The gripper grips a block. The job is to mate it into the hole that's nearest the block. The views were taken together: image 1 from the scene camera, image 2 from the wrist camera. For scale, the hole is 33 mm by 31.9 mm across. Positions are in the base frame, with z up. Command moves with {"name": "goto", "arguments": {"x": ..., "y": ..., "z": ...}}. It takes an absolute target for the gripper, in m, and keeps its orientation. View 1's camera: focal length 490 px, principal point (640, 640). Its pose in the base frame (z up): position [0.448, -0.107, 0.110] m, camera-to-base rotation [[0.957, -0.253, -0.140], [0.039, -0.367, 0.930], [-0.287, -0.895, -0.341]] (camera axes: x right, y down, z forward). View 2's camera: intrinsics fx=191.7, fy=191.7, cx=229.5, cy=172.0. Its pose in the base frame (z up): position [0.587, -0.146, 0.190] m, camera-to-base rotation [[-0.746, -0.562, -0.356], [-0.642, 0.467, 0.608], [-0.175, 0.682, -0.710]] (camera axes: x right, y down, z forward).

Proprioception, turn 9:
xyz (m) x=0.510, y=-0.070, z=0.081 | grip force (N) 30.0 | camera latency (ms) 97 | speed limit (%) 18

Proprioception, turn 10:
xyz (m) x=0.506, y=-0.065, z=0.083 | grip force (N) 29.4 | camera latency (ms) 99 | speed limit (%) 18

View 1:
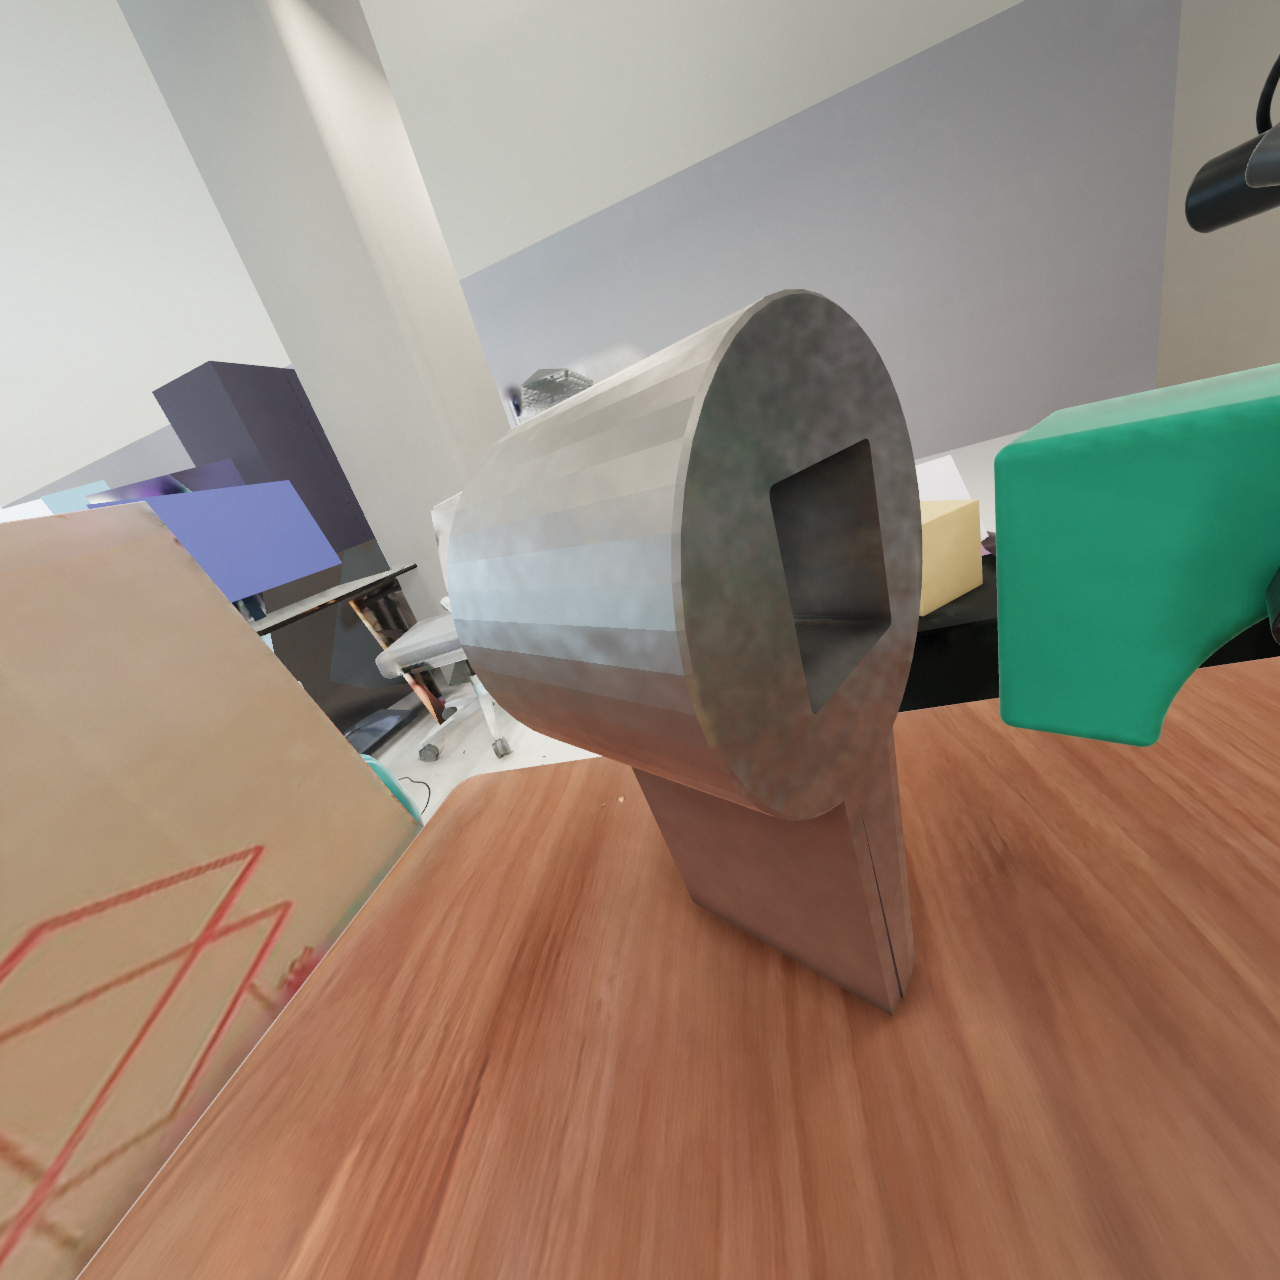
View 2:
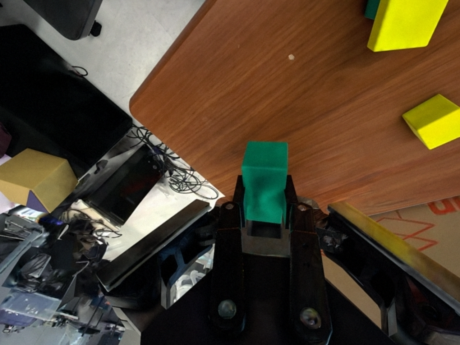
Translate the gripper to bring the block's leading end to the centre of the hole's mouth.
{"name": "goto", "arguments": {"x": 0.490, "y": -0.050, "z": 0.083}}
